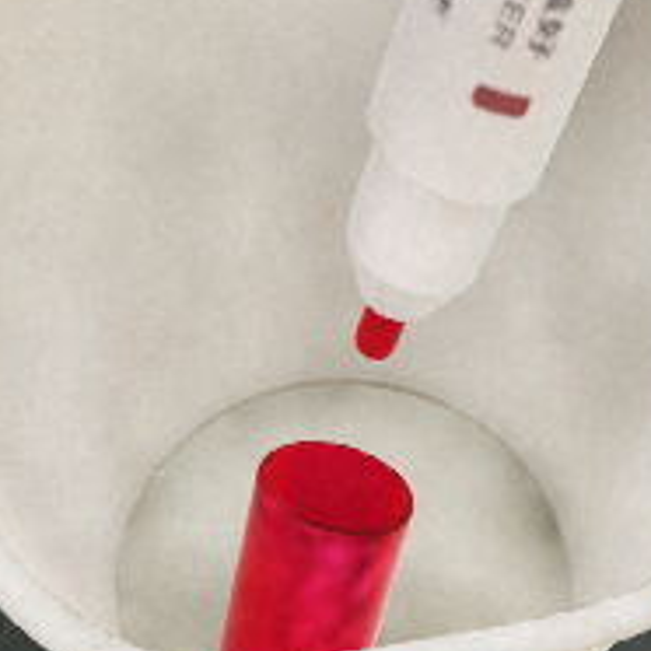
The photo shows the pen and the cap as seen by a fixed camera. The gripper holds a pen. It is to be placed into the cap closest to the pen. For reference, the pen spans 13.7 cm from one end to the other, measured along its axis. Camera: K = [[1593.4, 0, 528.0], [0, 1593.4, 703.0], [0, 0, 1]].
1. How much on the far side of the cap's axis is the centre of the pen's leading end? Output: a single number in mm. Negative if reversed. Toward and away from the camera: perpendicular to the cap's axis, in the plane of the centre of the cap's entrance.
0.1
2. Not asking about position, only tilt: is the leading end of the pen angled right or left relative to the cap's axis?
left
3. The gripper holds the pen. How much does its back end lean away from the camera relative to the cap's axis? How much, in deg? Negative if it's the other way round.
-13
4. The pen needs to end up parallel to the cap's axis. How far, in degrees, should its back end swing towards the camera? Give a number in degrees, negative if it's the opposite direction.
-13
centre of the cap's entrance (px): (337, 485)
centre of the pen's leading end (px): (370, 351)
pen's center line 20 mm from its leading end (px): (439, 181)
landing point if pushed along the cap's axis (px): (336, 484)
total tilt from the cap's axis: 15°
